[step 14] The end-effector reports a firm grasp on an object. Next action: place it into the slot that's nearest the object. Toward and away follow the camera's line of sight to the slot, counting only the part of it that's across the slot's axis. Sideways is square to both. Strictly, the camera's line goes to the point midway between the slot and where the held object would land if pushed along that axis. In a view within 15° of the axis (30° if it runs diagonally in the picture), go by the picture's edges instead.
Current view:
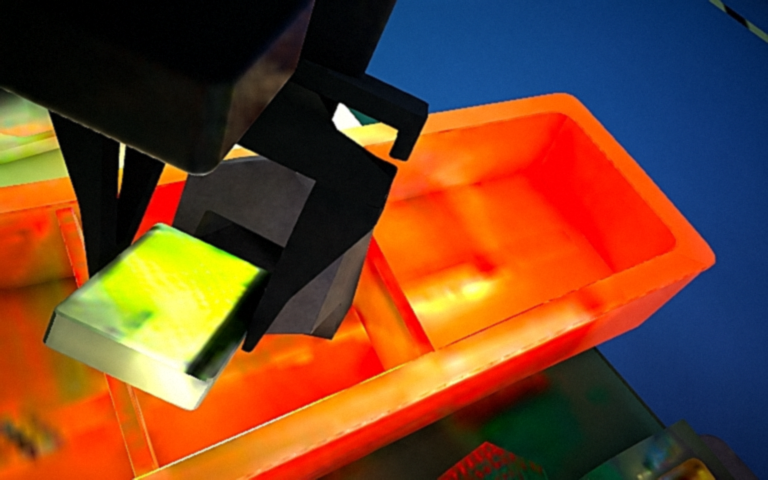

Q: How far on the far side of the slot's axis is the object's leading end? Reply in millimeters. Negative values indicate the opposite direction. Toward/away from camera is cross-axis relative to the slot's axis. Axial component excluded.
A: -2.7
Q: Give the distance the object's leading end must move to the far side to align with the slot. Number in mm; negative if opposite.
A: 2.7
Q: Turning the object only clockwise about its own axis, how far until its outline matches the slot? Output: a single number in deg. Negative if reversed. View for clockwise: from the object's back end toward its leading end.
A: -2
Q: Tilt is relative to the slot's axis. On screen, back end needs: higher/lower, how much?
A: Higher, 13°
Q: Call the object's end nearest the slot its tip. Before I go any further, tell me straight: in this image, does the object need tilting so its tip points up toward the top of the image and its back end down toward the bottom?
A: No
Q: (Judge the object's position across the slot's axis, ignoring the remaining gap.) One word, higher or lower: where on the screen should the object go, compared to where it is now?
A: lower
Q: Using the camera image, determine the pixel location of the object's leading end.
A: (213, 263)
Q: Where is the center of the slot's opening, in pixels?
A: (250, 251)
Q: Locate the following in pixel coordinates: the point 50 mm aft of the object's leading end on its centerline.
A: (146, 335)
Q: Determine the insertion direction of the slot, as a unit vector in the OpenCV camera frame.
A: [0.24, -0.22, 0.94]
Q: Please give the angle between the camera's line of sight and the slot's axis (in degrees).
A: 30°
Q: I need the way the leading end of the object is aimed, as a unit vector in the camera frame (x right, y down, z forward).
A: [0.18, -0.44, 0.88]
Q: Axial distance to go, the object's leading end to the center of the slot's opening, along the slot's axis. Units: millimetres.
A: 34.5 mm
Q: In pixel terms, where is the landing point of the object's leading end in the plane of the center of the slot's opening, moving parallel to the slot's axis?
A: (252, 243)
